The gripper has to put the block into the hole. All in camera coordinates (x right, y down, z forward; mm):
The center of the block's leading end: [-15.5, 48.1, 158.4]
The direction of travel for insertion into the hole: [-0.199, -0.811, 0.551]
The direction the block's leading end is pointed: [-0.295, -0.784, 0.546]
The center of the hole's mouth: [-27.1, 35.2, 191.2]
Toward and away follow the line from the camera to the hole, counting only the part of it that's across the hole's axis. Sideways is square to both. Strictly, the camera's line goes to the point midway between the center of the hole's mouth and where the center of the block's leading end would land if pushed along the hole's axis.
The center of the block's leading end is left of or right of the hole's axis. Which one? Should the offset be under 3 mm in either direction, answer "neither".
Right
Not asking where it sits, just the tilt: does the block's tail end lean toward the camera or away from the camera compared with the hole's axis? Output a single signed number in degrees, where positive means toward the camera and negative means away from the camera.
0.9
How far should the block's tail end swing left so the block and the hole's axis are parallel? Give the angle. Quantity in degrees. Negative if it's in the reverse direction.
5.6
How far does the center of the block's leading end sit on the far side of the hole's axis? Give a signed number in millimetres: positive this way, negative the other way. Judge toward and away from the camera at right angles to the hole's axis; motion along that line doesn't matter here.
-20.2
